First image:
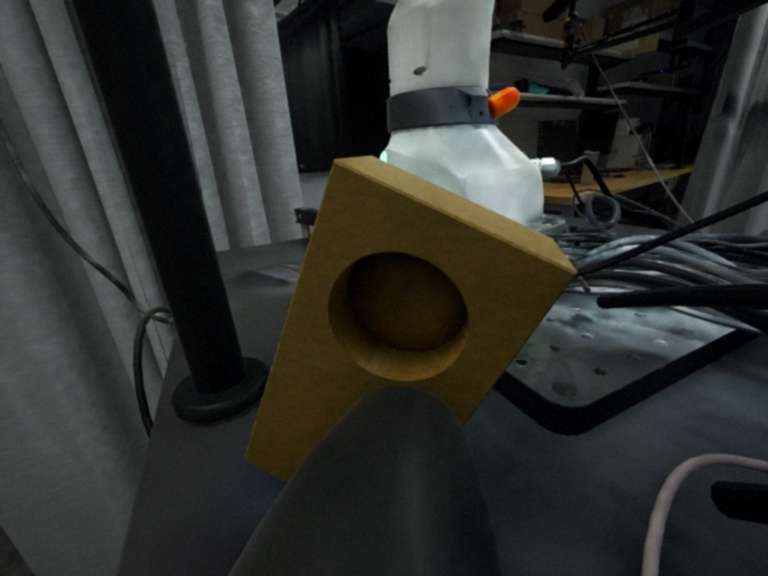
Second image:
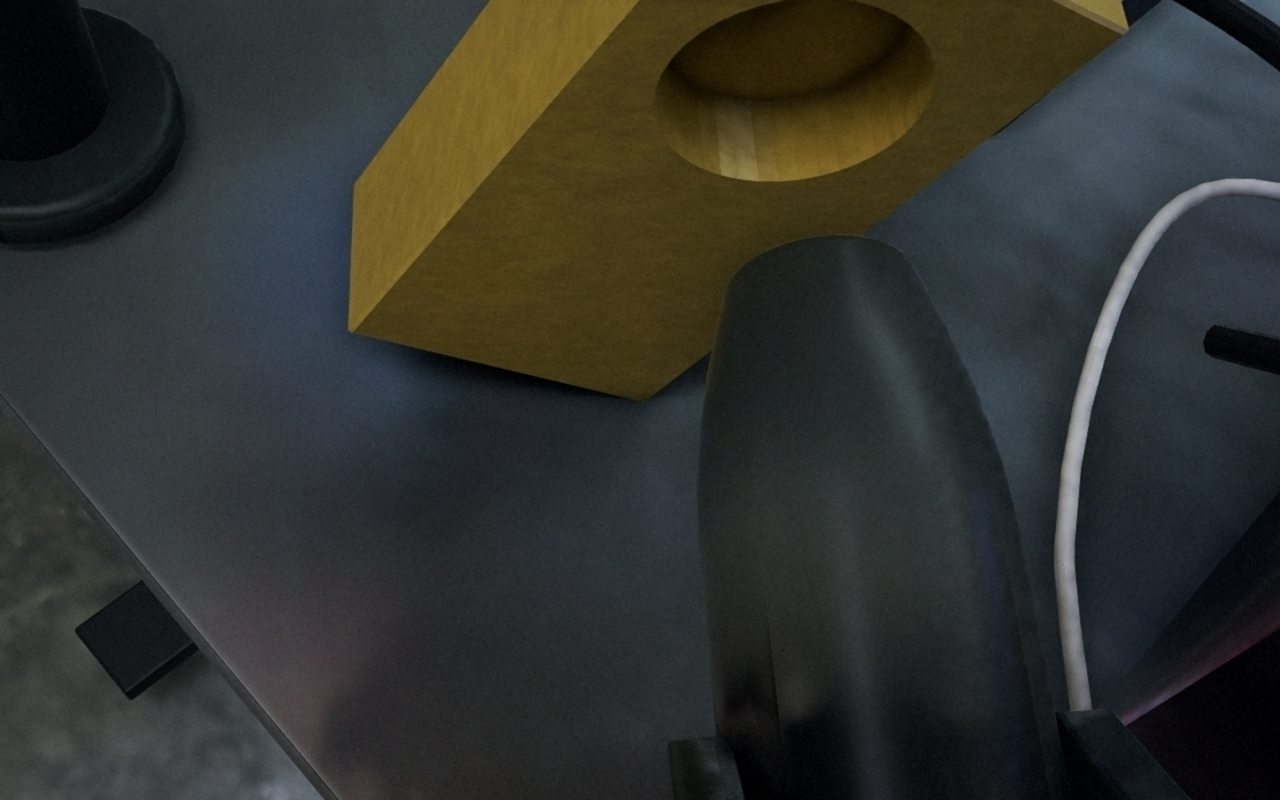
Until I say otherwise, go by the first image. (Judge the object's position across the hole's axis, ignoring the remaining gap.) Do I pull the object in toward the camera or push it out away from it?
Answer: Pull it in toward the camera, 15.3 mm.

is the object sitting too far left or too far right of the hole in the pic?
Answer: too far right

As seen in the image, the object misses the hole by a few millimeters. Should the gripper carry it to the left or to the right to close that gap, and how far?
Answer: To the left, 11.0 mm

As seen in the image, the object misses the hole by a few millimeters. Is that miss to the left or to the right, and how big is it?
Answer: To the right, 11.0 mm

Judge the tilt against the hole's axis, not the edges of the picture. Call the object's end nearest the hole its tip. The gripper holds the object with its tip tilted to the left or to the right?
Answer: The tip is tilted to the left.

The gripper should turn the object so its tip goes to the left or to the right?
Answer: So the tip goes to the right.

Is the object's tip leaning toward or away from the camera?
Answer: It's leaning toward the camera.

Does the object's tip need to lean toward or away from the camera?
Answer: It needs to lean away from the camera.

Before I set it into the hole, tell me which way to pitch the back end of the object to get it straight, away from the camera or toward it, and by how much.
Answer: Toward the camera by 3°
